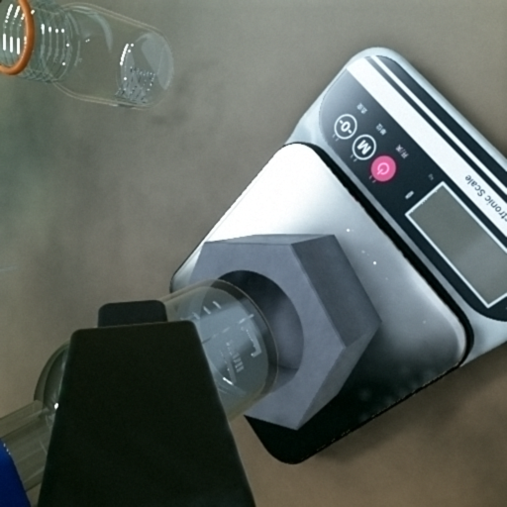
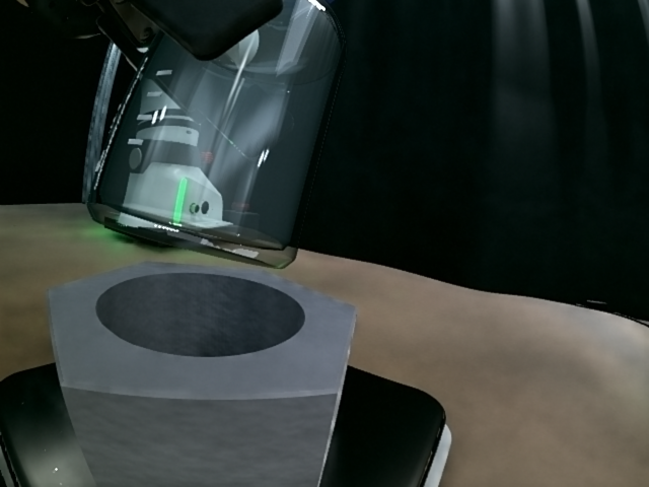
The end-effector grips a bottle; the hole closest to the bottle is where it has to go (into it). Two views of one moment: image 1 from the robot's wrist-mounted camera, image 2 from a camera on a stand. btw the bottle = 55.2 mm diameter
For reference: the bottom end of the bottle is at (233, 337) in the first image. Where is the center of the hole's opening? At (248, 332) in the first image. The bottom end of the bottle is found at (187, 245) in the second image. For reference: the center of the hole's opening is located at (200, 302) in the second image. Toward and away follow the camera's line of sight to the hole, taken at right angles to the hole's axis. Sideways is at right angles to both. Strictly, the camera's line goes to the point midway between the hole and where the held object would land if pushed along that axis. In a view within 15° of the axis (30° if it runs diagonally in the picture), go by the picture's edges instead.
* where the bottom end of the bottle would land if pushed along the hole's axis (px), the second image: (185, 305)
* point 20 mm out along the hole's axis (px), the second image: (204, 230)
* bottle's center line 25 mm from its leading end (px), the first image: (187, 364)
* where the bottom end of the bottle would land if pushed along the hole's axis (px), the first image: (254, 327)
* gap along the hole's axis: 16.3 mm
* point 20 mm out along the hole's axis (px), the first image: (220, 344)

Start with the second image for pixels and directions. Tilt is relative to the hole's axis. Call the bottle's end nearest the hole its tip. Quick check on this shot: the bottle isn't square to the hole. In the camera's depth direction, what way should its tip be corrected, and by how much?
Away from the camera, 10°

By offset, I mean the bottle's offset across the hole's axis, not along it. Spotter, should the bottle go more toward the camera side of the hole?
No

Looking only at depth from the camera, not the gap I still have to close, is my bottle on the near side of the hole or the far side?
It's on the near side.

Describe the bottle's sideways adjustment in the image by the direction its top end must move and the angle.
Left, 10°

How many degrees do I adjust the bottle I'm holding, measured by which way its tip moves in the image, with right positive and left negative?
10°

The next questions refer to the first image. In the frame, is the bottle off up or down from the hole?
up

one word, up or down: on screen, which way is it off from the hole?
up
